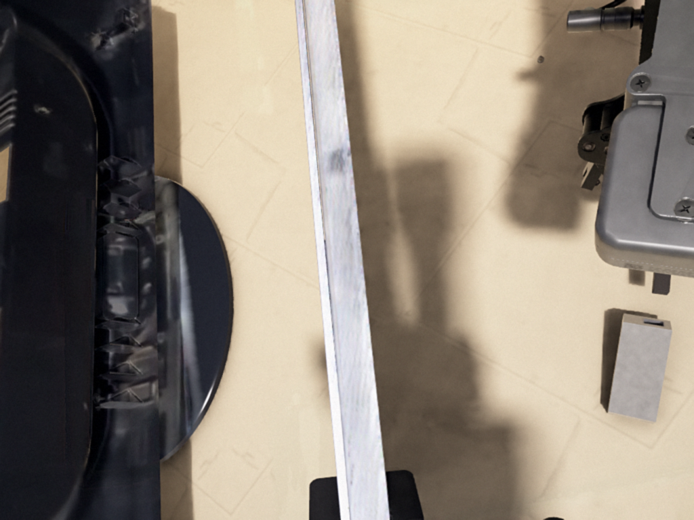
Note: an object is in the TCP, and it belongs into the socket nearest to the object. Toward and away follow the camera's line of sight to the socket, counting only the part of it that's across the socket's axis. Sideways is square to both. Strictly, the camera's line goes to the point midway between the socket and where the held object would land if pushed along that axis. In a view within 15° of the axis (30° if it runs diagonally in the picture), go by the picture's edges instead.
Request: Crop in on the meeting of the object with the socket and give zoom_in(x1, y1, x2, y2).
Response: zoom_in(594, 250, 694, 350)
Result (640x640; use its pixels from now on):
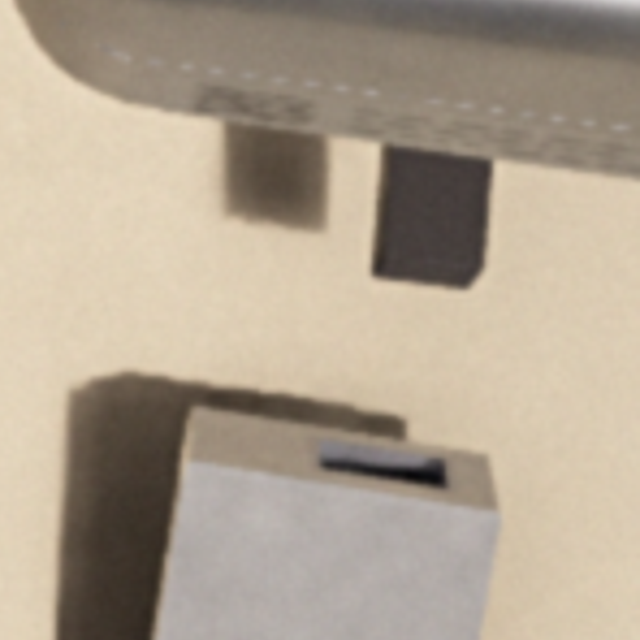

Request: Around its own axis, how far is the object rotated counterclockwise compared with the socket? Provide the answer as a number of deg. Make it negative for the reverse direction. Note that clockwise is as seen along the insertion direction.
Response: 2

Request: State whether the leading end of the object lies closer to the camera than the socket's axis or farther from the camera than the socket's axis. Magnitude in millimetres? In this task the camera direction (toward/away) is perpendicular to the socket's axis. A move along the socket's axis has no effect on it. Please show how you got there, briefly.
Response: Leading end at x=426, y=275, socket at x=381, y=463
Gap along the axis ≈ 17.8 mm
Pushed straight in, it lands at x=390, y=481
Its miss has a component of 15.9 px closer to the camera
Scale that way ≈ 2.81 px/mm
Offset = 15.9 / 2.81 = 5.7 mm
Final answer: Closer, 5.7 mm

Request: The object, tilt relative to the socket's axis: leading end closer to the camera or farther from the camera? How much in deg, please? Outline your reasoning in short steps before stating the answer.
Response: If it were straight, the object would be seen about 79° from end-on
It's seen about 101° from end-on
Its tail end leans 101 - 79 = 22° farther from the camera, so its leading end points closer to the camera
Final answer: Closer, 22°

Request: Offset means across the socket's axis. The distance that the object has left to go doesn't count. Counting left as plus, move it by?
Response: 0.9 mm

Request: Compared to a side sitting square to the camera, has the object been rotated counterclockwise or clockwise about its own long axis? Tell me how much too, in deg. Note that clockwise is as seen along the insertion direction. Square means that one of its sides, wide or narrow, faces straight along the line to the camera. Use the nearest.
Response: Counterclockwise, 5°

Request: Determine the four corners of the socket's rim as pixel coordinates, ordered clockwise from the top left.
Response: x=317, y=438, x=443, y=459, x=448, y=489, x=319, y=468

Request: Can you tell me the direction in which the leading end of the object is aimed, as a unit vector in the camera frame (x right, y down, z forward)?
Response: [-0.18, 0.97, -0.18]

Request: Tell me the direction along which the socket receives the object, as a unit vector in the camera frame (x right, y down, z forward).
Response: [-0.07, 0.98, 0.20]

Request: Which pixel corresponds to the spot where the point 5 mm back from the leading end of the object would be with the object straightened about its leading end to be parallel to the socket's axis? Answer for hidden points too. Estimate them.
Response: x=436, y=217

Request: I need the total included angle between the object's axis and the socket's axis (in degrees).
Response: 23°
